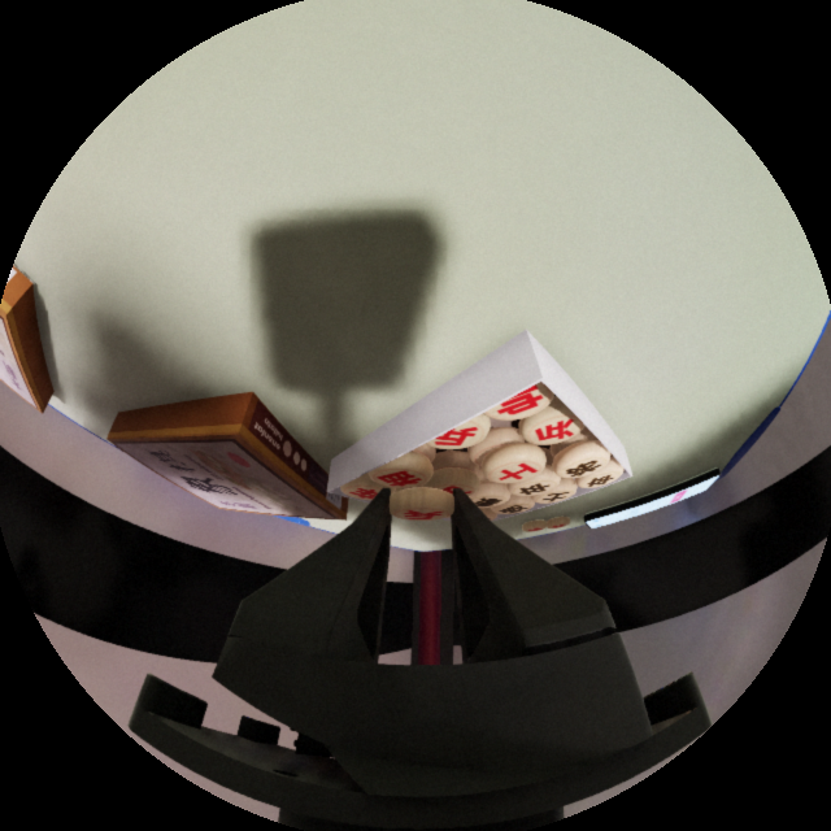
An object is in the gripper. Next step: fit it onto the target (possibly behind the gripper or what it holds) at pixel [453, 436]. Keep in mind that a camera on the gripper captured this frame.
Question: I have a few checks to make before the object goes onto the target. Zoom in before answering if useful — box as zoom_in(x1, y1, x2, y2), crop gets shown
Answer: zoom_in(360, 340, 580, 560)
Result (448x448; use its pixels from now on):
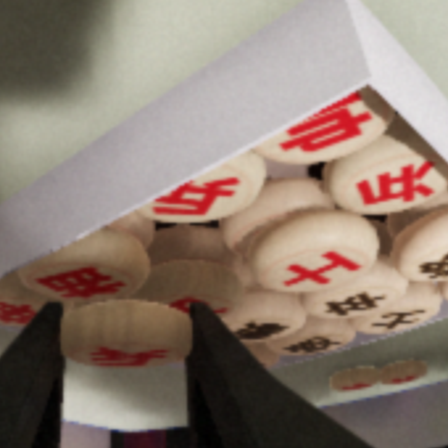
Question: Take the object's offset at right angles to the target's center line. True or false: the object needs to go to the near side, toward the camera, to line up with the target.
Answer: True
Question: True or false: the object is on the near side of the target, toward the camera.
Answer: False
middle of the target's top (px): [190, 195]
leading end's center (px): [125, 317]
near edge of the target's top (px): [193, 156]
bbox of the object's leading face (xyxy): [60, 297, 190, 333]
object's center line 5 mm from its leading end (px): [125, 342]
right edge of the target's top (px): [262, 193]
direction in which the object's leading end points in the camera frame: [0.01, -0.85, 0.53]
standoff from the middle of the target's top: 14.9 mm
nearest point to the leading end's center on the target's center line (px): [195, 276]
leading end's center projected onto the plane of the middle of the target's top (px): [126, 247]
